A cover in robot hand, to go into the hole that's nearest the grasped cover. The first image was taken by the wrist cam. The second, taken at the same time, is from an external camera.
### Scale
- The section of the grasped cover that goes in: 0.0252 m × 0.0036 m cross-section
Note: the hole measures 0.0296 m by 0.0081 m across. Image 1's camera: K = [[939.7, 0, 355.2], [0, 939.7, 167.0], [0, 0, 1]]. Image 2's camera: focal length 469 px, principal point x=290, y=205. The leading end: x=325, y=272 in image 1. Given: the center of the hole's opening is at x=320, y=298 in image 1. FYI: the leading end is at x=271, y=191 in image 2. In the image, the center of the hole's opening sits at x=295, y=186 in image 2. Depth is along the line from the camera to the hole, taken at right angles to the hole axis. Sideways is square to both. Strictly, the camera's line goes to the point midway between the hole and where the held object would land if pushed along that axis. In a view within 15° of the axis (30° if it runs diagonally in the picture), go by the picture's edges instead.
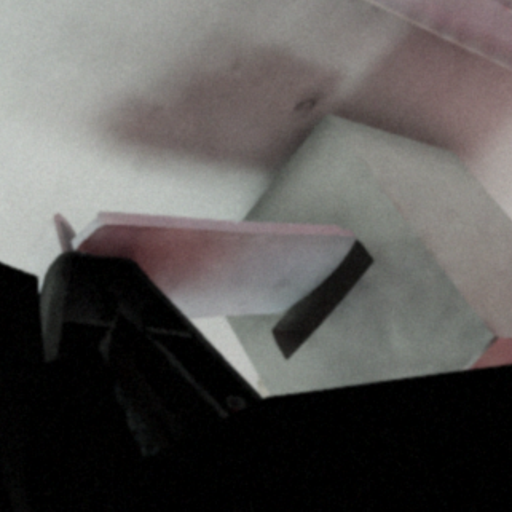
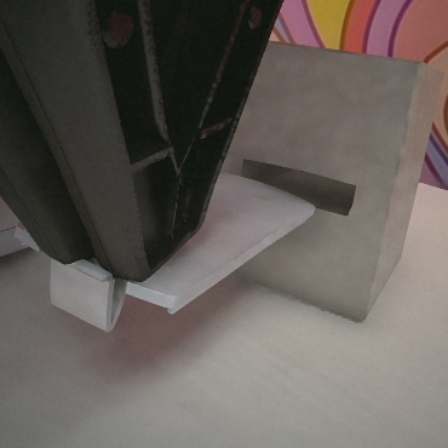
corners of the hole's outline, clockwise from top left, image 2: x=243, y=157, x=356, y=183, x=350, y=217, x=239, y=188
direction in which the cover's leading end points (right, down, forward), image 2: [0.33, -0.18, 0.93]

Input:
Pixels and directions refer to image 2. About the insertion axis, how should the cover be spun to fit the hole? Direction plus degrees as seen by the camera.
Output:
CCW 6°

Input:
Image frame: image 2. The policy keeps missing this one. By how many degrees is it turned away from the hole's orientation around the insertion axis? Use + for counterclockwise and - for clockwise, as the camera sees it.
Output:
-6°
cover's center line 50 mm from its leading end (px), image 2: x=144, y=244
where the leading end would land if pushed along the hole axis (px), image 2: x=274, y=189
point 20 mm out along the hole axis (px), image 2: x=257, y=202
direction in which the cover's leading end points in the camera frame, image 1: [0.63, 0.09, 0.77]

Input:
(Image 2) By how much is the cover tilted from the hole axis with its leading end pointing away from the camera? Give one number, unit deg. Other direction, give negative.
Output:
4
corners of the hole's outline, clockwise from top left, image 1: x=354, y=232, x=375, y=262, x=287, y=362, x=269, y=332
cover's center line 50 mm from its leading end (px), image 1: x=117, y=270

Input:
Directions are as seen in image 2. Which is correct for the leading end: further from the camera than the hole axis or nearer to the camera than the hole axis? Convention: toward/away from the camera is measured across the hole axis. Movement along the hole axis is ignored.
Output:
further

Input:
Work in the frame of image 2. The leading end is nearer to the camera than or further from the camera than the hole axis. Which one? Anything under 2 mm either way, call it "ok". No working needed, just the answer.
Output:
further

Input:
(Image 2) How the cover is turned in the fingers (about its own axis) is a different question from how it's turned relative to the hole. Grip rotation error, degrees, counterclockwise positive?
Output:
-5°

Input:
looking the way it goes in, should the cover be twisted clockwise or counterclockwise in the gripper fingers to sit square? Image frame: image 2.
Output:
counterclockwise
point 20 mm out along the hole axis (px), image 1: x=250, y=293
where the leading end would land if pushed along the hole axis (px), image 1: x=330, y=272
